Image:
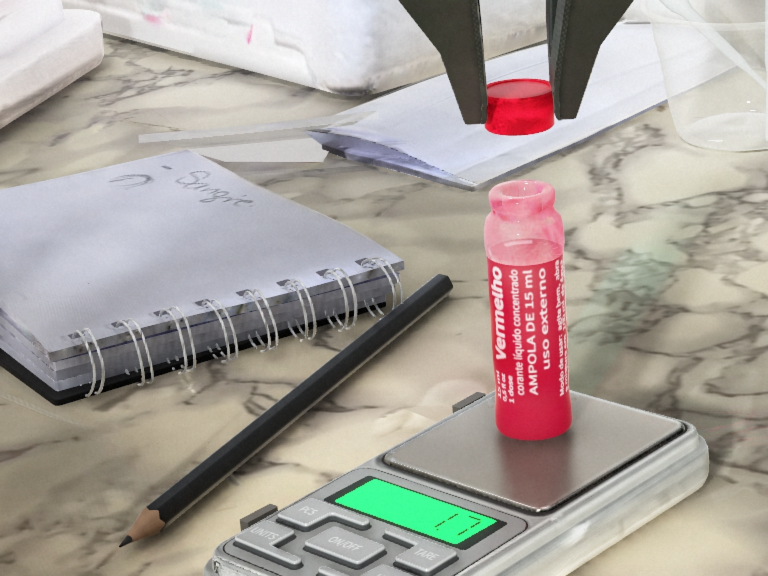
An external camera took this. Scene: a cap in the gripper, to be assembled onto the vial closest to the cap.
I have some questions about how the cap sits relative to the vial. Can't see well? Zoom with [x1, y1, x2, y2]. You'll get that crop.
[420, 60, 630, 270]
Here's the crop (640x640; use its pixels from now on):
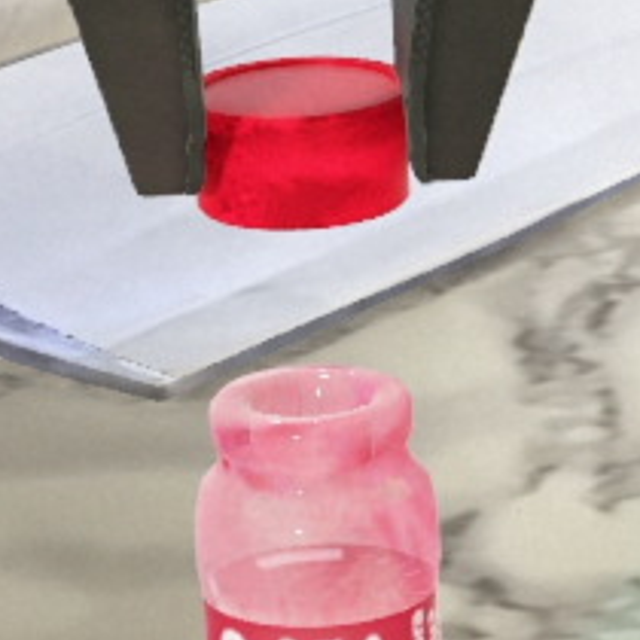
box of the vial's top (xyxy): [208, 361, 411, 427]
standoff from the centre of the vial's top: 17 mm
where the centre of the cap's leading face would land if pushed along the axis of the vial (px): [314, 415]
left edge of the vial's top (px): [207, 399]
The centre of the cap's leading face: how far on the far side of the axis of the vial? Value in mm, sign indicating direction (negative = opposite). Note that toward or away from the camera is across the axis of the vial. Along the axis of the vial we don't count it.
-5
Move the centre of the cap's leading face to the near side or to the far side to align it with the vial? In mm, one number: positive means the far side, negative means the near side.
5
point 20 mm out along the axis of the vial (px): [296, 145]
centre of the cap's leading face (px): [303, 201]
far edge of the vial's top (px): [308, 361]
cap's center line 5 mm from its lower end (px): [300, 137]
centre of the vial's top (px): [310, 394]
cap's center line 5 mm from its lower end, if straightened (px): [300, 137]
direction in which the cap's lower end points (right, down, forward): [0.07, 0.94, 0.34]
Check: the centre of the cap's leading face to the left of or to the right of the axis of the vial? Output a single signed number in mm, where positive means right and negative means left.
0
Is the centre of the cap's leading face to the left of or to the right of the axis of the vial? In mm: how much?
0 mm
